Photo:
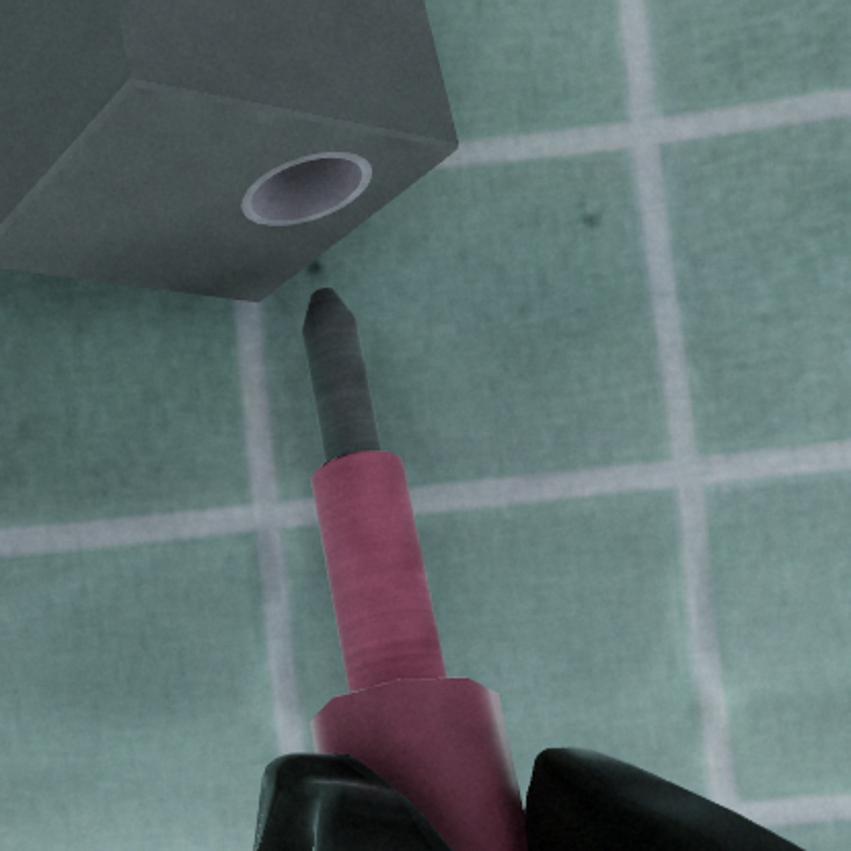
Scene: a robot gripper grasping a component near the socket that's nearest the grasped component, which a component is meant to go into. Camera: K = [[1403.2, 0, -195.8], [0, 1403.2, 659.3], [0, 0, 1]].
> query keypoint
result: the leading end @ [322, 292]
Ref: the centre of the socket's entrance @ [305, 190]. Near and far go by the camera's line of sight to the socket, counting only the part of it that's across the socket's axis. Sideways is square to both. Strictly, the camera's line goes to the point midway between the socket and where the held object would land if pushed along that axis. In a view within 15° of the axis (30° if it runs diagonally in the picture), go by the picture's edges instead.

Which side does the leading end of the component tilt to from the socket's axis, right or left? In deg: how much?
1 degree right
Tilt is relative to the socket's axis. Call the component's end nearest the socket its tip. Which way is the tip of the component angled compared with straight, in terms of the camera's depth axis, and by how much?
Away from the camera, 6°
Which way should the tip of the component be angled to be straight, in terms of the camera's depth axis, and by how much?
Toward the camera, 6°
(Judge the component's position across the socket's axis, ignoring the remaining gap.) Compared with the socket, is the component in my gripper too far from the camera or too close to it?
It's too far from the camera.
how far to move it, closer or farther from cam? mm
closer, 10 mm
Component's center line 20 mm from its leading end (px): [357, 476]
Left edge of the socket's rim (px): [251, 207]
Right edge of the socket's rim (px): [362, 173]
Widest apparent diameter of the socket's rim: 116 px
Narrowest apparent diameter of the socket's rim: 53 px
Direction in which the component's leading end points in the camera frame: [-0.03, -0.94, 0.35]
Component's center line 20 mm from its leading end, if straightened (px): [362, 484]
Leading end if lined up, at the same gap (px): [317, 242]
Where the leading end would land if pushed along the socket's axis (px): [311, 242]
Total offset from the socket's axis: 10 mm
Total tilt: 6 degrees
